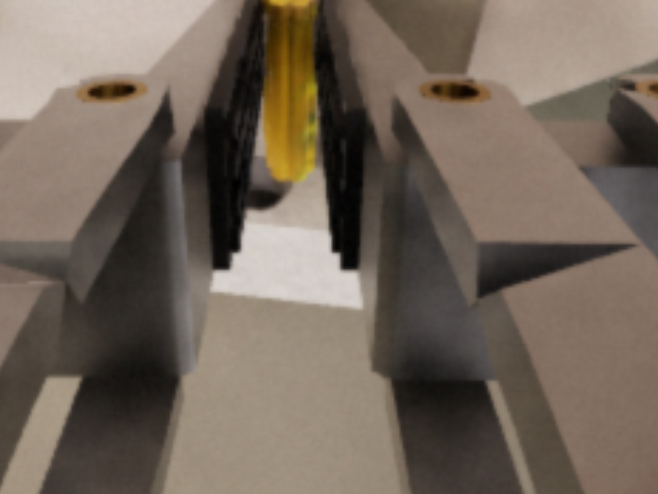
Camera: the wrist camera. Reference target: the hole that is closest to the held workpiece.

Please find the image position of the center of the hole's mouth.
(256, 181)
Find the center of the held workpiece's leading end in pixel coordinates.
(290, 168)
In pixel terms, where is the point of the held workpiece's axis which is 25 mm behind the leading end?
(290, 102)
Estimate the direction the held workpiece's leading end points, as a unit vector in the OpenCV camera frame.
[0.01, 0.66, 0.75]
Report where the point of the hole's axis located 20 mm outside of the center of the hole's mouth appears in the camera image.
(252, 130)
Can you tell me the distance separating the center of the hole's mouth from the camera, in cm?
17.0 cm
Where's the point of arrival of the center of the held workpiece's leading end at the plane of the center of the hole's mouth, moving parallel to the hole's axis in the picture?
(290, 177)
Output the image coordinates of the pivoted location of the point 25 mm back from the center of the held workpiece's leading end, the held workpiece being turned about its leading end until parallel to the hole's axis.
(291, 100)
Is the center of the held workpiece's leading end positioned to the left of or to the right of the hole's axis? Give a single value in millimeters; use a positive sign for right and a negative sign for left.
9.4
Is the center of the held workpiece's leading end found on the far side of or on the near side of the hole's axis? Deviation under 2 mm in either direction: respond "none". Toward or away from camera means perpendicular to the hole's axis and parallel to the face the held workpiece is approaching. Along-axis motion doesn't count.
none
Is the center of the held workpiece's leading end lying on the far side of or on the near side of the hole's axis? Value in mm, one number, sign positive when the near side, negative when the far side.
-1.1
